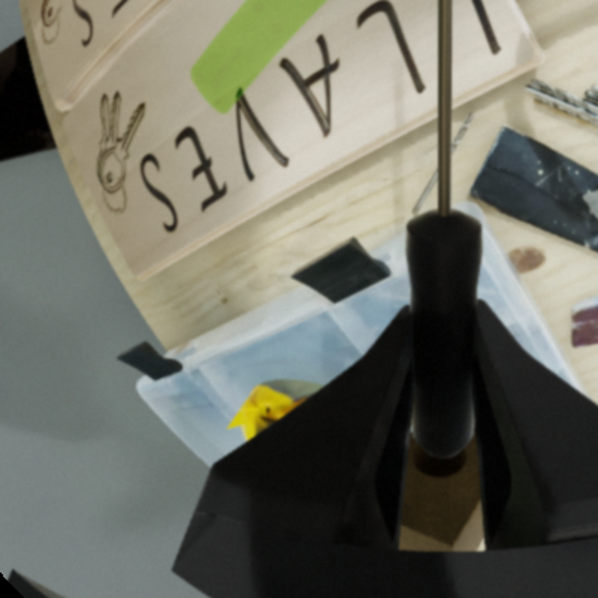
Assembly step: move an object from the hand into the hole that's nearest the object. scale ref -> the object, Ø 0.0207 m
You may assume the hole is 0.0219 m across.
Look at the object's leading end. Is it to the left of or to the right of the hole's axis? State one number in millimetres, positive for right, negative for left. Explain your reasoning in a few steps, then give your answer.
Leading end at [442, 443], hole at [439, 456]
Gap along the axis ≈ 22.8 mm
Pushed straight in, it lands at [443, 477]
Its miss has a component of 3.6 px right
Scale that way ≈ 2.54 px/mm
Offset = 3.6 / 2.54 = 1.4 mm
=> 1.4
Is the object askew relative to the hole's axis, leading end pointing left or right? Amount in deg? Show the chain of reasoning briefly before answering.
Leading end at [442, 443]
50 mm back along its center line: [443, 343]
If it were straight, that would be at [439, 334]
The difference has a component of 3.4 px right
At about 3.54 px/mm, that's 3.4 / 3.54 = 1.0 mm
Its tail end leans asin(1.0 / 50) = 1° that way, so its leading end points left
=> left, 1°
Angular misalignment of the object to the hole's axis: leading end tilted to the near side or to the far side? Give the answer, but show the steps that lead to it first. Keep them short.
If it were straight, the object would be seen about 39° from end-on
It's seen about 34° from end-on
Its tail end leans 39 - 34 = 5° to the near side, so its leading end points to the far side
=> far side
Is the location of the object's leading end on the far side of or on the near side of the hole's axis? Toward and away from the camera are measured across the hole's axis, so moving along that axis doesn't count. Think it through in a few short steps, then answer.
Leading end at [442, 443], hole at [439, 456]
Gap along the axis ≈ 22.8 mm
Pushed straight in, it lands at [443, 477]
Its miss has a component of 20.9 px to the near side
Scale that way ≈ 1.88 px/mm
Offset = 20.9 / 1.88 = 11.1 mm
=> near side
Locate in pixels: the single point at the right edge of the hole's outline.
[466, 455]
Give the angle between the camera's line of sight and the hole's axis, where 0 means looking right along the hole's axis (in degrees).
37°
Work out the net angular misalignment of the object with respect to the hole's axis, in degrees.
5°
